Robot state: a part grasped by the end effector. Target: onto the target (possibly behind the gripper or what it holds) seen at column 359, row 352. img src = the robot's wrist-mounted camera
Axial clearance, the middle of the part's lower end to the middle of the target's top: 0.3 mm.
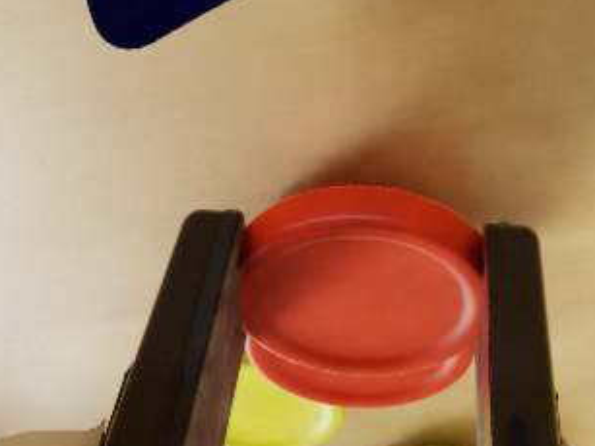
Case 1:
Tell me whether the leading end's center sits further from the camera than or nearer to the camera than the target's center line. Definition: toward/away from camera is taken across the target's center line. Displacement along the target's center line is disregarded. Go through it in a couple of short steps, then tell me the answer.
Leading end at (364, 267), target at (359, 352)
Gap along the axis ≈ 0.3 mm
Pushed straight on, it lands at (365, 265)
Its miss has a component of 86.5 px nearer to the camera
Scale that way ≈ 4.45 px/mm
Offset = 86.5 / 4.45 = 19.4 mm
Answer: Nearer
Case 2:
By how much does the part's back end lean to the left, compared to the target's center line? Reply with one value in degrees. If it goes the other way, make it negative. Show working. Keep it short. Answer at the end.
Leading end at (364, 267)
10 mm back along its center line: (358, 340)
If it were straight, that would be at (358, 340)
The difference has a component of 0.3 px to the left
At about 8.78 px/mm, that's 0.3 / 8.78 = 0.0 mm
Its back end leans asin(0.0 / 10) = 0° that way
Answer: 0
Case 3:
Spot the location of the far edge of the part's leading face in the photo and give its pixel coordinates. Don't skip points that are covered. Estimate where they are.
(359, 339)
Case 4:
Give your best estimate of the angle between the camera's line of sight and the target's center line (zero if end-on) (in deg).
59
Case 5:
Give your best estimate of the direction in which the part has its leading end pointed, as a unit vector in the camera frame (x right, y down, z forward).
[0.00, -0.64, 0.77]
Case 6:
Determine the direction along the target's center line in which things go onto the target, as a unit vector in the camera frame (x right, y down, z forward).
[0.00, -0.64, 0.77]
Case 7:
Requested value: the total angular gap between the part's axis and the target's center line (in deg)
0
